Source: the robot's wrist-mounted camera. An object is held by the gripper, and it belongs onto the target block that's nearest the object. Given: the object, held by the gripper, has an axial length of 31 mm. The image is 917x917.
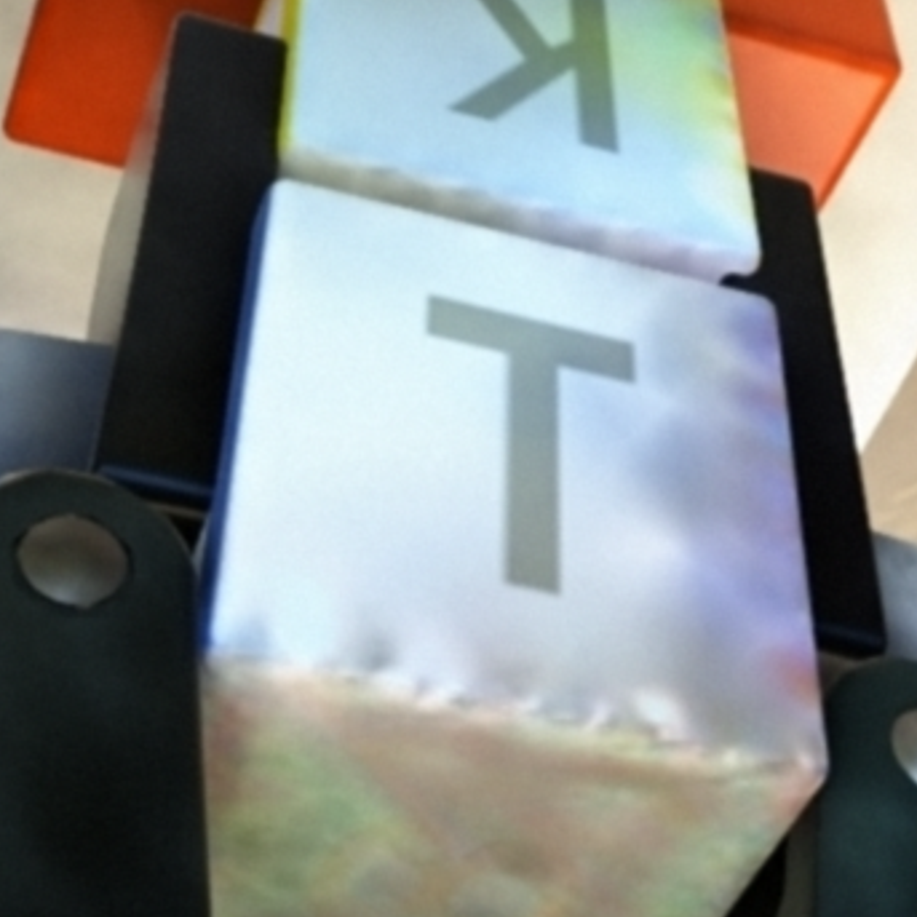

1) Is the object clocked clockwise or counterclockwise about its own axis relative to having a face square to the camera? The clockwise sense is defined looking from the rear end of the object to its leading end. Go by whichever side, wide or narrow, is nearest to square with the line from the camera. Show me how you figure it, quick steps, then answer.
Across its leading end, its midline runs from (205, 345) to (683, 460)
Square to the camera, that would run from (197, 395) to (699, 413)
So it's rolled about 16° clockwise
Final answer: clockwise
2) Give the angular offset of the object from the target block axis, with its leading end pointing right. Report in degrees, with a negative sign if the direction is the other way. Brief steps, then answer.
Leading end at (449, 404)
30 mm back along its center line: (431, 872)
If it were straight, that would be at (442, 872)
The difference has a component of 10.8 px left
At about 20.8 px/mm, that's 10.8 / 20.8 = 0.5 mm
Its rear end leans asin(0.5 / 30) = 1° that way, so its leading end points right
Final answer: 1
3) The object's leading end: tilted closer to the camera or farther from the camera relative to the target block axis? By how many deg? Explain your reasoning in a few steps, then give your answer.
If it were straight, the object would be seen about 47° from end-on
It's seen about 47° from end-on
Its rear end leans 47 - 47 = 0°
Final answer: 0°
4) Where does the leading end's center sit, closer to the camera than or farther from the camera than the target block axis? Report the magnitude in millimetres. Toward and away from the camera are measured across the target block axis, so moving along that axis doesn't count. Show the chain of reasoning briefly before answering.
Leading end at (449, 404), target block at (452, 370)
Gap along the axis ≈ 4.9 mm
Pushed straight on, it lands at (450, 344)
Its miss has a component of 26.1 px closer to the camera
Scale that way ≈ 11.52 px/mm
Offset = 26.1 / 11.52 = 2.3 mm
Final answer: closer, 2.3 mm
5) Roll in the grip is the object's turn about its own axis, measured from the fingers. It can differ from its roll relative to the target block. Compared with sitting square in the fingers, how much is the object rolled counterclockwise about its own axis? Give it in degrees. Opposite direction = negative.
0
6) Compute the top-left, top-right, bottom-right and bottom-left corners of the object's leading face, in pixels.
(273, 162), (780, 292), (597, 609), (145, 506)
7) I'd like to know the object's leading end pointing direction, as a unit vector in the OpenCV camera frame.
[0.01, -0.60, 0.80]
